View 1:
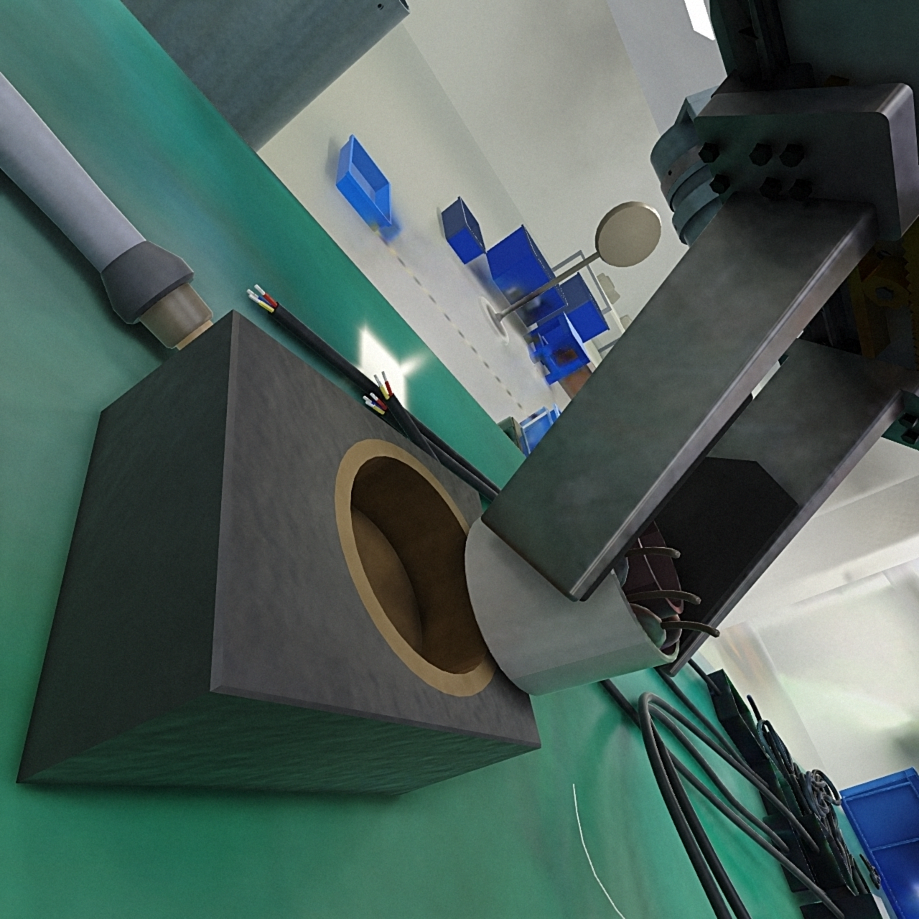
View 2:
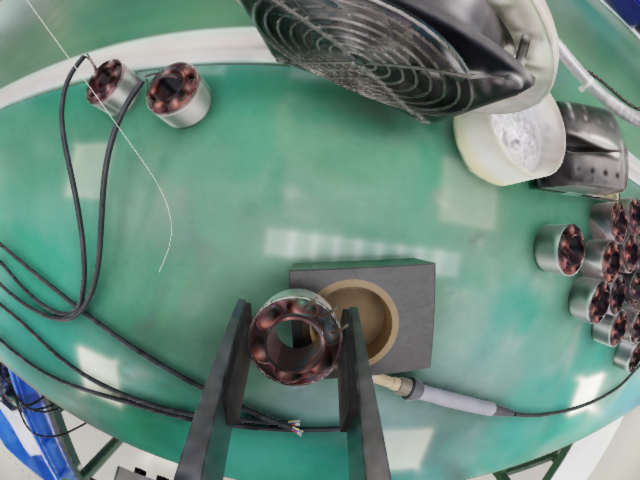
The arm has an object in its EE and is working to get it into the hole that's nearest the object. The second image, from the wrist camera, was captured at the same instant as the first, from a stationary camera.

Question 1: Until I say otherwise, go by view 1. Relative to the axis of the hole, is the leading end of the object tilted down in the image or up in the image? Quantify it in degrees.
up, 4 degrees
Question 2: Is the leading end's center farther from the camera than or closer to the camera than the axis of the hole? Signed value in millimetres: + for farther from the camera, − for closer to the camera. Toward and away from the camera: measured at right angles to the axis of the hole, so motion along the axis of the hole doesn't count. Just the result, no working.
26.8
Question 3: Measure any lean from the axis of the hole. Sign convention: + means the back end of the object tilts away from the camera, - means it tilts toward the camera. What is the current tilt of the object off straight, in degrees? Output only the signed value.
-4
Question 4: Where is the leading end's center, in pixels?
[514, 601]
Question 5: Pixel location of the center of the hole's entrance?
[427, 558]
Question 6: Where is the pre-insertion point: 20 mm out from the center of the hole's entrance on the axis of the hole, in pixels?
[506, 519]
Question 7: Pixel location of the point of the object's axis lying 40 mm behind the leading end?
[670, 548]
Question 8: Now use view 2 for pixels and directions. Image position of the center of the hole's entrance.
[351, 327]
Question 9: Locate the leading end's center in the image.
[297, 327]
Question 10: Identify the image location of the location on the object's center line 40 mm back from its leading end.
[294, 348]
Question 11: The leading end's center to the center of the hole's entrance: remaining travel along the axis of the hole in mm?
3.7 mm
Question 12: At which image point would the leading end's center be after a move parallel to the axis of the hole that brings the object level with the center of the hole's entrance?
[297, 325]
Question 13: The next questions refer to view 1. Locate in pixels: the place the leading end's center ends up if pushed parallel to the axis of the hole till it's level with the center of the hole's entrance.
[502, 606]
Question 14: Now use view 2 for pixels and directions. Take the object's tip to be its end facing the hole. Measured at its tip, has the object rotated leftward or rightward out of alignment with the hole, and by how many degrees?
Leftward, 2°
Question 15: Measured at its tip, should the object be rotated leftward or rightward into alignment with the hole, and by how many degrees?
Rightward, 2°
